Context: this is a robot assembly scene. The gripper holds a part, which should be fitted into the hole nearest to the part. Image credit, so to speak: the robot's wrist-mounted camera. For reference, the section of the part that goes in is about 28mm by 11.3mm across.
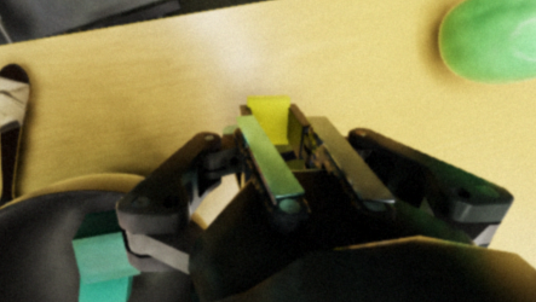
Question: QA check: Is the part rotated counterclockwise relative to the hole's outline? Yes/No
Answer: No

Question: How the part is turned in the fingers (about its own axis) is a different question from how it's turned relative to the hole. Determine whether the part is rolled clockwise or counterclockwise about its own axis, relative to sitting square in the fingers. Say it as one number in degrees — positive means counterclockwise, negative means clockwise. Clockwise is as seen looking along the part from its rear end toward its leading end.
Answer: -5.2

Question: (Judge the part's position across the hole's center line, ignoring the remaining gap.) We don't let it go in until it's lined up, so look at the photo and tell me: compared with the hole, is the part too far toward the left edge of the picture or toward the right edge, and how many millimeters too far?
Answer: Toward the left edge, 16 mm

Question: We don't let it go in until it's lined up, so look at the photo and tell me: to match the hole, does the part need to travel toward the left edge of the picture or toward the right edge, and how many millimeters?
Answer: Toward the right edge, 16 mm

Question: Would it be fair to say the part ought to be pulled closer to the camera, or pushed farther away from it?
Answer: pushed

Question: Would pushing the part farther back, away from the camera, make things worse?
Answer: No

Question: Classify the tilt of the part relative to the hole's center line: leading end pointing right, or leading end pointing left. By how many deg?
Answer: 8.9 degrees left

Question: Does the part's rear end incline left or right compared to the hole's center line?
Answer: Right
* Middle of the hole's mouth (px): (292, 155)
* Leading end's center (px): (266, 142)
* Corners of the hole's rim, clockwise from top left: (269, 156), (307, 147), (315, 154), (275, 163)
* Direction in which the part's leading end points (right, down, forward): [0.01, 0.98, 0.20]
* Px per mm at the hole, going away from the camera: 0.6
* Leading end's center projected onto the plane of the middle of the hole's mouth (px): (269, 159)
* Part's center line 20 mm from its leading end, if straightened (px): (262, 115)
